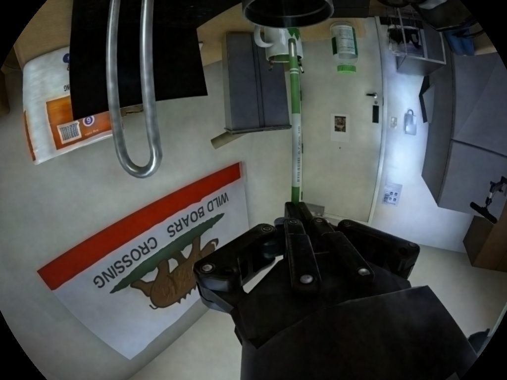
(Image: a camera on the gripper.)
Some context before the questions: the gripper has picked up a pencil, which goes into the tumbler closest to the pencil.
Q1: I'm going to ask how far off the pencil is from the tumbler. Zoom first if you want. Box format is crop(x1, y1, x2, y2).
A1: crop(170, 0, 340, 170)
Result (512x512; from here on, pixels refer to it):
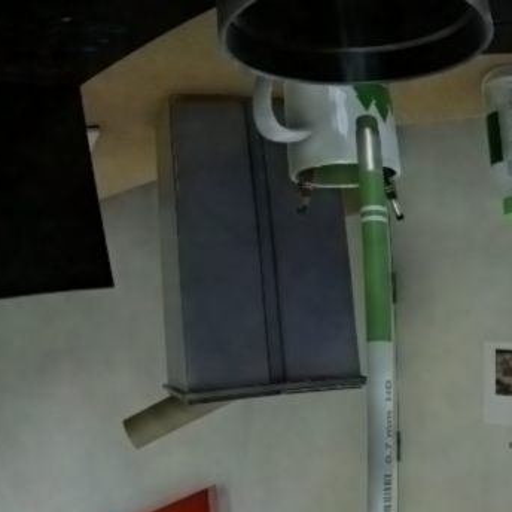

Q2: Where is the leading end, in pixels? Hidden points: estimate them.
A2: (366, 118)

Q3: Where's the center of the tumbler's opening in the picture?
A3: (356, 39)

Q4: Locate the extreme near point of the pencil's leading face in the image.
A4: (365, 113)

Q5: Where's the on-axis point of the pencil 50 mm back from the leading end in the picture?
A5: (376, 277)

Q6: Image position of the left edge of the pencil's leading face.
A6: (355, 118)

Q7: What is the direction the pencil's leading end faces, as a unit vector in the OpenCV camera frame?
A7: [-0.03, -0.96, -0.27]

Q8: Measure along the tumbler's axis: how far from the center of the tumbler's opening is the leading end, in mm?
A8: 28.0 mm

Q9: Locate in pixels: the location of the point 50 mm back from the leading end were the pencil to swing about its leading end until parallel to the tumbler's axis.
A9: (379, 281)

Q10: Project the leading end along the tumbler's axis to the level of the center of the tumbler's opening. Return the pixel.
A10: (356, 37)

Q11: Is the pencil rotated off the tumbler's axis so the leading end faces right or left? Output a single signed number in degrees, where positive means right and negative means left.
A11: 1

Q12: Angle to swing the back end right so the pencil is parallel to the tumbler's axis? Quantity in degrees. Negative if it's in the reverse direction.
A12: 1

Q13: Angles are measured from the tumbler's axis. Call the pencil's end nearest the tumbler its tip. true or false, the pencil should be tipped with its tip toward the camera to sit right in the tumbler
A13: true

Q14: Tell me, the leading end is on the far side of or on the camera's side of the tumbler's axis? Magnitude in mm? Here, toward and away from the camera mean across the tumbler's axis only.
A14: Camera's side, 1.5 mm

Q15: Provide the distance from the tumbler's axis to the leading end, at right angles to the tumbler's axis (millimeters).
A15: 1.5 mm
